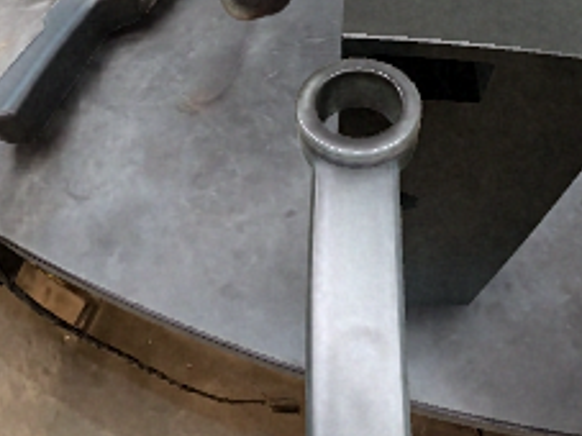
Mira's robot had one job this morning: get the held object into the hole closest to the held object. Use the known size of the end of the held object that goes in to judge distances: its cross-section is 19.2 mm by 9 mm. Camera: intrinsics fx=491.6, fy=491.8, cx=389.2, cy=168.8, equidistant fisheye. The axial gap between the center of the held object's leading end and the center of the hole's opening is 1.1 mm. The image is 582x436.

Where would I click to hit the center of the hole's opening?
[430, 79]
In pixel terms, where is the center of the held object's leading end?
[359, 75]
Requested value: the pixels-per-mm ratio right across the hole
5.7
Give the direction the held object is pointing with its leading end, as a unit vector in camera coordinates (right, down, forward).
[-0.02, -0.84, 0.54]
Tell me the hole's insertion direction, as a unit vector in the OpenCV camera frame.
[-0.02, -0.85, 0.53]
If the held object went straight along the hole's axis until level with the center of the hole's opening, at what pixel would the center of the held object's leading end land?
[359, 70]
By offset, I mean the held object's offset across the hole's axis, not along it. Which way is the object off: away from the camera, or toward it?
toward
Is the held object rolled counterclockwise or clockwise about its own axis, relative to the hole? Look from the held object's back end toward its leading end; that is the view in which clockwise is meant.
counterclockwise
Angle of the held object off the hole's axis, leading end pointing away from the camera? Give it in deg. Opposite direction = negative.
1
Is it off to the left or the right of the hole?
left
